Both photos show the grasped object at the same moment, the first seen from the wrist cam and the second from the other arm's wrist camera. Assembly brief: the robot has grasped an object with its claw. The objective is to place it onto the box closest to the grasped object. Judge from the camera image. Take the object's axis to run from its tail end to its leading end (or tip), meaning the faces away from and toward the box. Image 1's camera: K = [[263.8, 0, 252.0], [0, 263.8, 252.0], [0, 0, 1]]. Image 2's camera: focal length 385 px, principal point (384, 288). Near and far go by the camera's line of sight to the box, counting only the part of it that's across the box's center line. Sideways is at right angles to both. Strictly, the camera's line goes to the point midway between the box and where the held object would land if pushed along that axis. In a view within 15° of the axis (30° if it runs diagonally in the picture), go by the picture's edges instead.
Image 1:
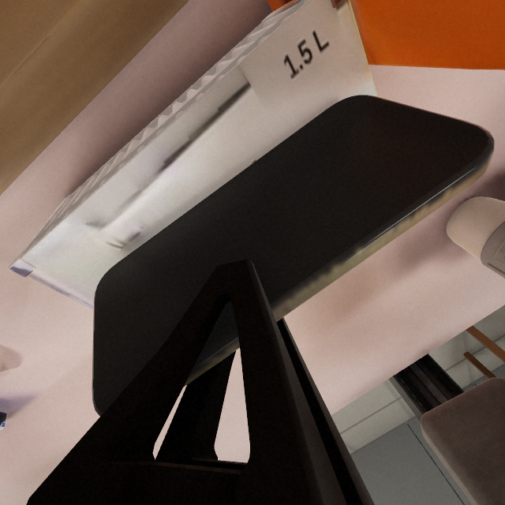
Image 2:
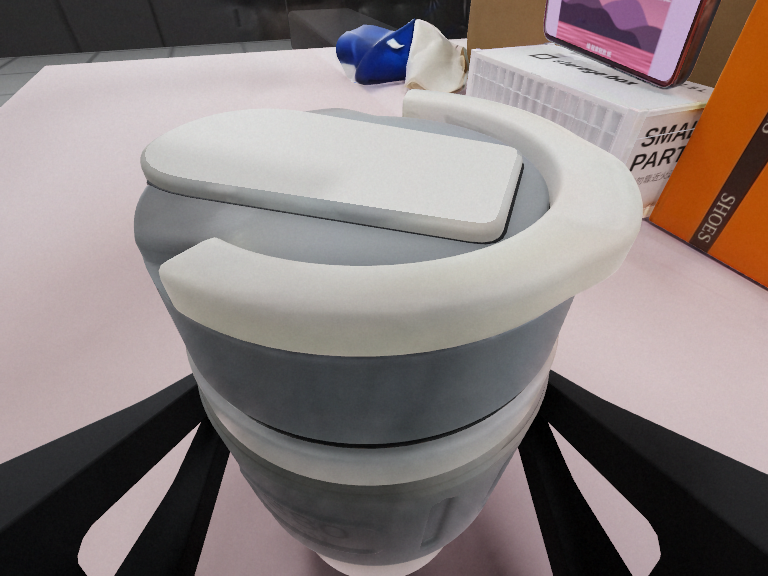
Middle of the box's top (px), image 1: (221, 207)
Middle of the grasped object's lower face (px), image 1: (224, 192)
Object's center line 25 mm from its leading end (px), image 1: (241, 216)
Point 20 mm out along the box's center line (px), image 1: (228, 223)
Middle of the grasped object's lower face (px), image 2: (600, 61)
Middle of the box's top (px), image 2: (583, 68)
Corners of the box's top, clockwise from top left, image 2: (471, 50), (550, 43), (744, 95), (639, 112)
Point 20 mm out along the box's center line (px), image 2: (591, 41)
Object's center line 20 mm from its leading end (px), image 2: (607, 33)
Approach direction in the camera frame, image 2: [0.00, 0.75, 0.67]
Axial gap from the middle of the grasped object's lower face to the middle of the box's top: 6.6 mm
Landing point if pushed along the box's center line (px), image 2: (597, 69)
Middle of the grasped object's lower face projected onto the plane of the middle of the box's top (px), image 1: (221, 188)
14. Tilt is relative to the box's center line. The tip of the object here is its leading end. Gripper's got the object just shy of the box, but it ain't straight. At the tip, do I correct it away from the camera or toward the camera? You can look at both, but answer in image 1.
Away
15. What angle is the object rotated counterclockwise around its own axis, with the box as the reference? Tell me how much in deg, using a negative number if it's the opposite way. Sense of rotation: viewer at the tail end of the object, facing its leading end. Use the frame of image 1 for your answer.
-5
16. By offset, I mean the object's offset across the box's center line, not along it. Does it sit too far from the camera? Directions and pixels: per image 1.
No.
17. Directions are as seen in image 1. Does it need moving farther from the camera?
Yes.
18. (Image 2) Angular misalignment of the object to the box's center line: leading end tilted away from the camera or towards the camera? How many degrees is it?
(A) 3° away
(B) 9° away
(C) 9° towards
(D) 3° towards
B
